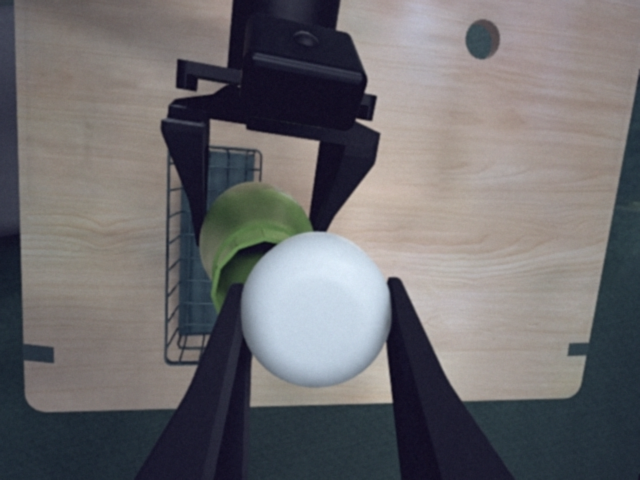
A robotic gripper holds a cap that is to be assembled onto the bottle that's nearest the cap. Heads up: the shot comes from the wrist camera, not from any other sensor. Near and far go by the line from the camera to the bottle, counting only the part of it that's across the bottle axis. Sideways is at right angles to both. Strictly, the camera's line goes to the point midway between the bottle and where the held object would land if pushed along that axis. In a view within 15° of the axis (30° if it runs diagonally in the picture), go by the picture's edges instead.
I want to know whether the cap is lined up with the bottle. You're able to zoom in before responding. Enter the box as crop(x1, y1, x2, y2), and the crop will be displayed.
crop(200, 110, 550, 460)
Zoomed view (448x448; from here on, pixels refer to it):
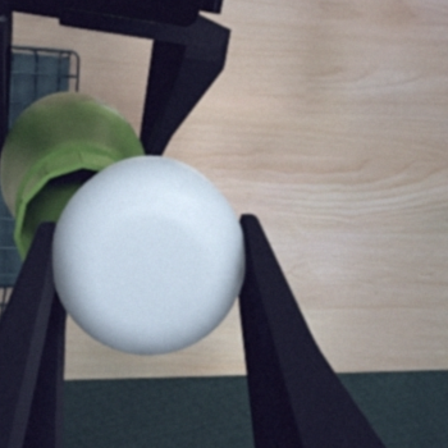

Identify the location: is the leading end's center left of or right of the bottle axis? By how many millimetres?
right, 14.7 mm

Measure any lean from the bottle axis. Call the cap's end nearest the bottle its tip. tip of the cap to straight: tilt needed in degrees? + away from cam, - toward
-8°

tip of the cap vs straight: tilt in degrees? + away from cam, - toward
+8°

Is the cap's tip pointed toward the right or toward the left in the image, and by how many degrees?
Toward the right, 8°

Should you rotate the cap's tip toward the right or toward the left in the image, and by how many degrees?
Toward the left, 8°

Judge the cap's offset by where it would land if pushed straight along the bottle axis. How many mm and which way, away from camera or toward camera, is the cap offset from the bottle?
5.8 mm away from the camera.

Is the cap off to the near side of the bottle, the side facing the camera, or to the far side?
far

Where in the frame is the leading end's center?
x=149, y=239

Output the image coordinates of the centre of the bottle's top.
x=85, y=231

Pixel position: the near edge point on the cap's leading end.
x=119, y=160

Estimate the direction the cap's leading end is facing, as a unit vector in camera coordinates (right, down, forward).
[-0.01, -0.08, 1.00]

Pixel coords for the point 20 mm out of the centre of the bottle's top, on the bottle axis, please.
x=90, y=255

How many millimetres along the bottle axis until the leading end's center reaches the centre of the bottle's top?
8.9 mm

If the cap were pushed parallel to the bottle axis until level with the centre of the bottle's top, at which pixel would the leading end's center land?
x=143, y=229

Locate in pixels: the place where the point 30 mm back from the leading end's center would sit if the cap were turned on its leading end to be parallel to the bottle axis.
x=175, y=282
